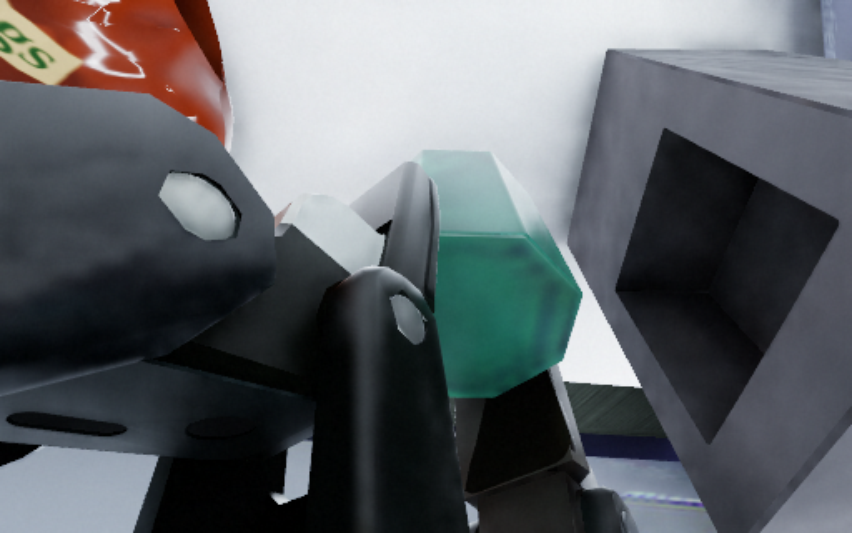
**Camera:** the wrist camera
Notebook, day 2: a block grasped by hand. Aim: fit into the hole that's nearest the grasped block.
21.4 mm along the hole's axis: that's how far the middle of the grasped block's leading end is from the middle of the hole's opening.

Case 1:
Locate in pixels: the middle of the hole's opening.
(684, 269)
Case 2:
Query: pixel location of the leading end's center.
(544, 266)
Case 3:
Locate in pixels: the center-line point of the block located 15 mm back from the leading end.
(474, 264)
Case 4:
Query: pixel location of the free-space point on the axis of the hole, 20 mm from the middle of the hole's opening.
(571, 267)
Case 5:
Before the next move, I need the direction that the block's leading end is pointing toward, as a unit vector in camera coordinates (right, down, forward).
[1.00, 0.02, 0.03]
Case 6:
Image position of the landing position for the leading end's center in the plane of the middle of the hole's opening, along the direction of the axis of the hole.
(646, 268)
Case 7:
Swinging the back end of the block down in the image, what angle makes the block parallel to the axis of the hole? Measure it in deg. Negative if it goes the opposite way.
0
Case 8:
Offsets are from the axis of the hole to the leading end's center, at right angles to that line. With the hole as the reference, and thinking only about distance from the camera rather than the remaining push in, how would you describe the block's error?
Further from the camera than the target
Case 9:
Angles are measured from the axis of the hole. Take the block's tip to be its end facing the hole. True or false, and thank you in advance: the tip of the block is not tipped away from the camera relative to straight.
False
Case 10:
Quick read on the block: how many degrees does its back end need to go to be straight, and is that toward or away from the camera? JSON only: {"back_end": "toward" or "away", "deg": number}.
{"back_end": "away", "deg": 3}
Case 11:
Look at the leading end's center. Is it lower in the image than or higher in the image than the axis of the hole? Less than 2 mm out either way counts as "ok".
ok
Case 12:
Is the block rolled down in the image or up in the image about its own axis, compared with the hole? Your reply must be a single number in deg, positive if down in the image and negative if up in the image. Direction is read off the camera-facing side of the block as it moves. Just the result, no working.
1
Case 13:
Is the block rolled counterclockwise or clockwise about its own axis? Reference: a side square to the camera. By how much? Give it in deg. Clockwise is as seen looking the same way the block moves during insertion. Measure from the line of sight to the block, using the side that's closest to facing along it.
33° clockwise
